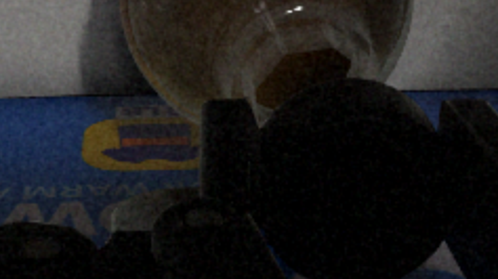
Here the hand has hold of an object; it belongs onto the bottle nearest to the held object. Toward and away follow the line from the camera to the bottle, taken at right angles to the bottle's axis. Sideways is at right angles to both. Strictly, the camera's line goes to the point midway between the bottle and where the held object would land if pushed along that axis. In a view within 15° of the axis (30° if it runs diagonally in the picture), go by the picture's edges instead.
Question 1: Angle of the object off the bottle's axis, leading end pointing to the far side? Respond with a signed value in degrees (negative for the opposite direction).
2
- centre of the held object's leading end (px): (344, 167)
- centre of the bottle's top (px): (315, 105)
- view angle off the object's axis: 26 deg
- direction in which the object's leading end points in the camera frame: [-0.05, -0.32, 0.95]
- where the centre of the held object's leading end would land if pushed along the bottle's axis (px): (321, 115)
